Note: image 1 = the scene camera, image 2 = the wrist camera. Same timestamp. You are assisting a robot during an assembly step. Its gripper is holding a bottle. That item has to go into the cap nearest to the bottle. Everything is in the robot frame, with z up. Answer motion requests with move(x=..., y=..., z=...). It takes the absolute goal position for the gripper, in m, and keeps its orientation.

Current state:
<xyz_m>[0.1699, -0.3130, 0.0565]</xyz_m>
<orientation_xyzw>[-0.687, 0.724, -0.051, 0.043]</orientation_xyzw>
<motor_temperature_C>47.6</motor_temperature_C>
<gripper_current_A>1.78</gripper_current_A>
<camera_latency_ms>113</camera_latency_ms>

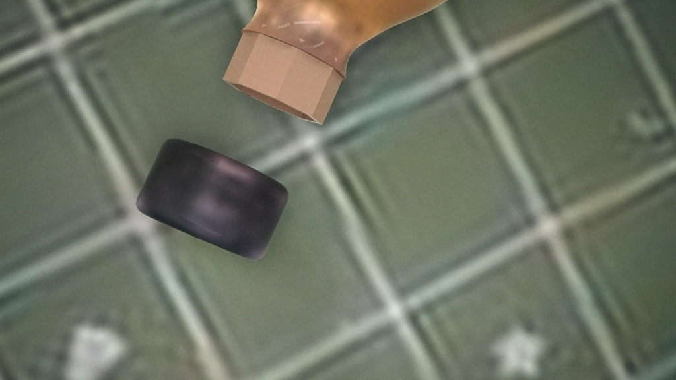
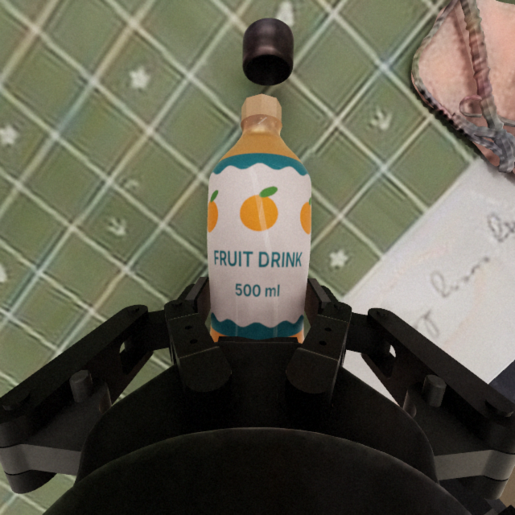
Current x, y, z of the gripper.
[0.1699, -0.3130, 0.0565]

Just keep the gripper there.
move(x=0.1699, y=-0.3130, z=0.0565)
